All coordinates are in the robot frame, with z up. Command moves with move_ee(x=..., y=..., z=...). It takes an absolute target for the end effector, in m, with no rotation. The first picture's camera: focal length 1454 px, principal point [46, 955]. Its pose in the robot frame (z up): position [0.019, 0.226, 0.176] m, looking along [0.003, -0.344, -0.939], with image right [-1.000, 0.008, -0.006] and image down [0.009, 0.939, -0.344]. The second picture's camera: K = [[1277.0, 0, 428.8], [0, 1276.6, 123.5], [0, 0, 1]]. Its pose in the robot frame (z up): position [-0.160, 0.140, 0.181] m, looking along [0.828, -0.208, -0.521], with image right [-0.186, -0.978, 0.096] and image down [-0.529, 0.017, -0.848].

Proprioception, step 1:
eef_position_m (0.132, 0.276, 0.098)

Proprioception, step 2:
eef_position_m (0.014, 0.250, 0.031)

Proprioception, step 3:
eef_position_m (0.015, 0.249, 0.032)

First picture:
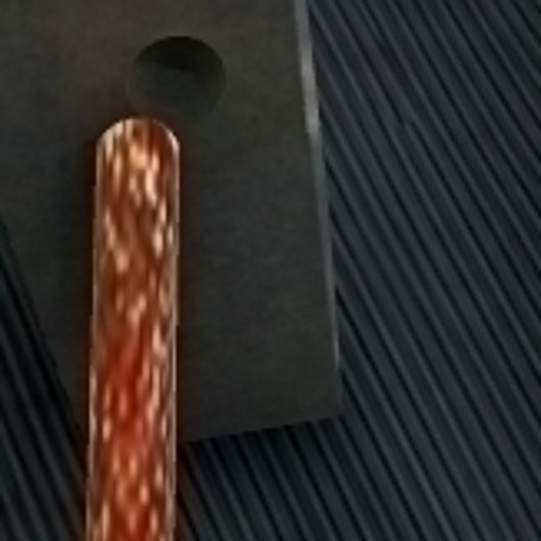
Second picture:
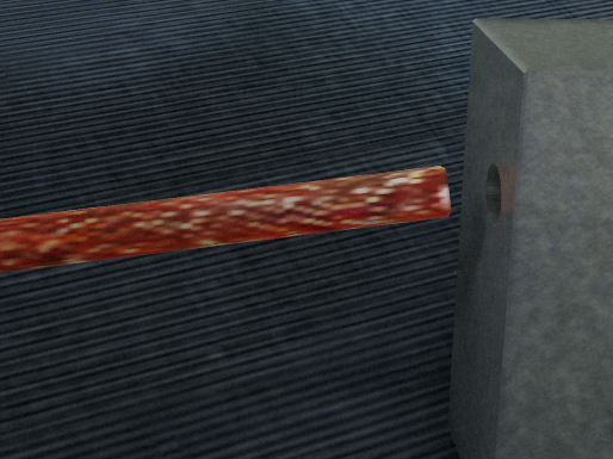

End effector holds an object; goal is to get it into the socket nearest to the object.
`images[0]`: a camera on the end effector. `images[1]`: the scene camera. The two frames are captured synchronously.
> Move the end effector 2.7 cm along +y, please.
move_ee(x=0.015, y=0.276, z=0.032)
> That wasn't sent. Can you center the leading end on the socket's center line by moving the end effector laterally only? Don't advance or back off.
move_ee(x=0.011, y=0.249, z=0.034)
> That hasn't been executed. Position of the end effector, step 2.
(0.014, 0.250, 0.031)
